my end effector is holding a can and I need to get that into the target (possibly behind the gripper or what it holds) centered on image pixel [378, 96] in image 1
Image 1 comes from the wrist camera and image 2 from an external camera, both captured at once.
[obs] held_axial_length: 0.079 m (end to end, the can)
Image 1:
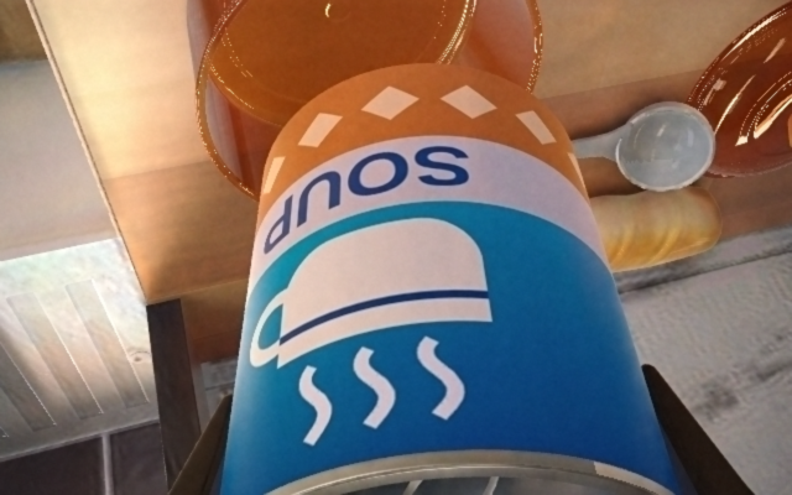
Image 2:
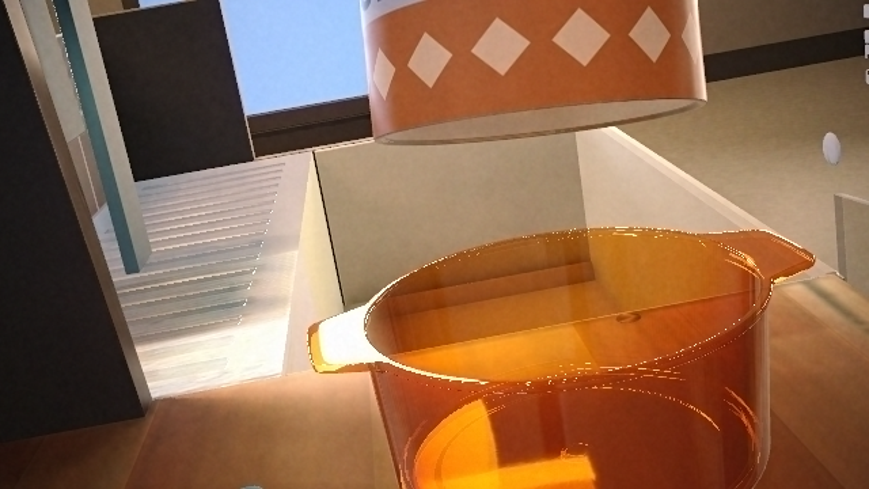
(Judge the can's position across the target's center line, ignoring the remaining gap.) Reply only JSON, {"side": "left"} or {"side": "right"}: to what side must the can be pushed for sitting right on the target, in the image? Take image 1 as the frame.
{"side": "right"}
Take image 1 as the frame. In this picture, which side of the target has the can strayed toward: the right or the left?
It has strayed toward the left.
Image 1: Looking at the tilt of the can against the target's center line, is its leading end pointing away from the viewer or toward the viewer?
Away
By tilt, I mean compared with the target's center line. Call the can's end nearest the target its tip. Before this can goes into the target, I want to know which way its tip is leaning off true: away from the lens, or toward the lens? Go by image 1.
Away from the lens
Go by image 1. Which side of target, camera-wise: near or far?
Near.
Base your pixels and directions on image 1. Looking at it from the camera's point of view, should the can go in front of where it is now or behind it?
behind
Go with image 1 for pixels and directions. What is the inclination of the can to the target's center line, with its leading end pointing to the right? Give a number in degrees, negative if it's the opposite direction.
13
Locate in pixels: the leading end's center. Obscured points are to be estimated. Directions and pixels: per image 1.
[420, 197]
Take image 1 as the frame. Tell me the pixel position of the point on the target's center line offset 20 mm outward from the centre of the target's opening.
[403, 152]
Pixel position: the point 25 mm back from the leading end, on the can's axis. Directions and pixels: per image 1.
[427, 288]
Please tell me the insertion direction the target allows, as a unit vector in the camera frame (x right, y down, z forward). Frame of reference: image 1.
[-0.29, -0.74, 0.61]
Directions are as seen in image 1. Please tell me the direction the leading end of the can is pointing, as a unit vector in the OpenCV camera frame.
[-0.03, -0.72, 0.70]
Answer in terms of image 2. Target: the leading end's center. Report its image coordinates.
[537, 125]
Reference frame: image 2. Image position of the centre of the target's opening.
[557, 291]
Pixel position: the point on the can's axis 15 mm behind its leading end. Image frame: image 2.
[529, 49]
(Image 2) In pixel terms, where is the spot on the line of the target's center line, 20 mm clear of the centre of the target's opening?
[544, 199]
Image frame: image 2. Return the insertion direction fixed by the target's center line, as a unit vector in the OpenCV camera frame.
[0.16, 0.94, 0.29]
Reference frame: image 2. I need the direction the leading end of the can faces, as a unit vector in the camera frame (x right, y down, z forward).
[0.11, 0.99, 0.03]
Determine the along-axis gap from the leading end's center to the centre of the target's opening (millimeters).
35
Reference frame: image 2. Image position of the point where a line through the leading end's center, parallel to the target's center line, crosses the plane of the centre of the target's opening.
[559, 289]
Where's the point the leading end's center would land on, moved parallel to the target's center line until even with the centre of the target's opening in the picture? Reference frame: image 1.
[374, 95]
